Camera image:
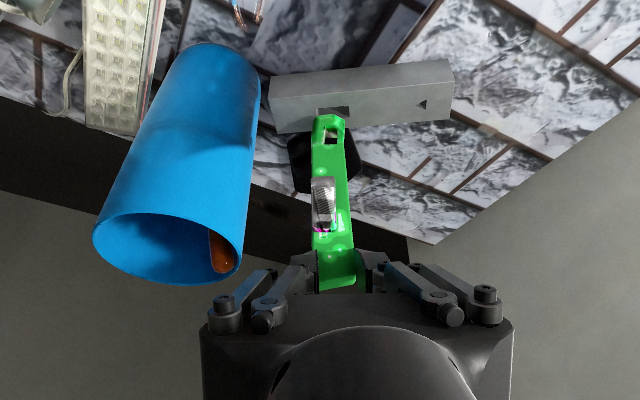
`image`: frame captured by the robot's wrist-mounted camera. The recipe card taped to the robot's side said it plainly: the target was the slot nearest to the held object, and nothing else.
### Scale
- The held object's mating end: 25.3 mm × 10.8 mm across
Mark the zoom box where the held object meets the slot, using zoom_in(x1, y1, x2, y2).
zoom_in(250, 80, 380, 210)
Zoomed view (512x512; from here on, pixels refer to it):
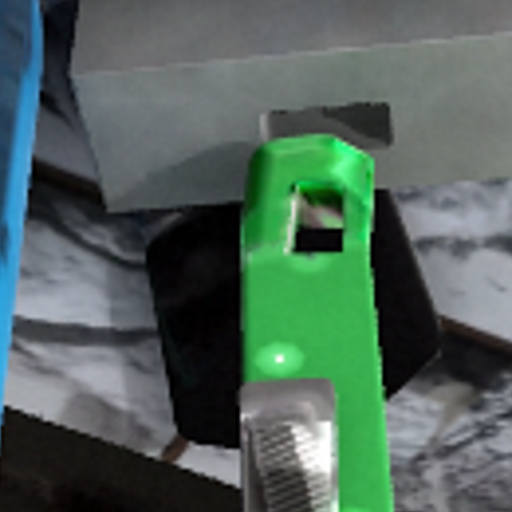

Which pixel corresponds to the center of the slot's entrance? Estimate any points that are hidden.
(326, 130)

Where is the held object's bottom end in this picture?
(307, 152)

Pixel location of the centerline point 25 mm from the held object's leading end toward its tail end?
(308, 232)

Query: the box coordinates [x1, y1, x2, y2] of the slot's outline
[258, 100, 393, 158]

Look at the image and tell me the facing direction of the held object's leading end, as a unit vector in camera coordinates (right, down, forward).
[0.01, -0.75, 0.67]

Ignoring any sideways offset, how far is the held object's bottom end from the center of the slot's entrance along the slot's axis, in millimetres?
6.8 mm

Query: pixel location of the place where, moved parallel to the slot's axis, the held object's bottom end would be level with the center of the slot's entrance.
(308, 130)

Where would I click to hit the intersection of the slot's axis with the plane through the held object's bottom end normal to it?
(326, 151)

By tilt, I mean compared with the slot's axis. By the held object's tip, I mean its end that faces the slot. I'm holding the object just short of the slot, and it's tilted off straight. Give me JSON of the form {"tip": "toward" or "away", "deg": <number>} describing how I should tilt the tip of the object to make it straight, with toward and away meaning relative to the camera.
{"tip": "toward", "deg": 3}

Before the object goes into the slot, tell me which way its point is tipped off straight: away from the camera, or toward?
Away

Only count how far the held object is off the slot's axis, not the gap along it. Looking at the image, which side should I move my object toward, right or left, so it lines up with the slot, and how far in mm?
Right, 3.8 mm

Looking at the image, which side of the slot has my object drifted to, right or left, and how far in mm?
Left, 3.8 mm

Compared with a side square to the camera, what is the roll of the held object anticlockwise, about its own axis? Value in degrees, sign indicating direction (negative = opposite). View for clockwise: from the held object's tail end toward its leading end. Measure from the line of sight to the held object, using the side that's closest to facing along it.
-1

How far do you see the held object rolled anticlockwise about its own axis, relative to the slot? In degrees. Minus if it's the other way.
-6

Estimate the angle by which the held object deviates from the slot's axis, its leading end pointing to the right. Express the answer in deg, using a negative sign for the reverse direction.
0
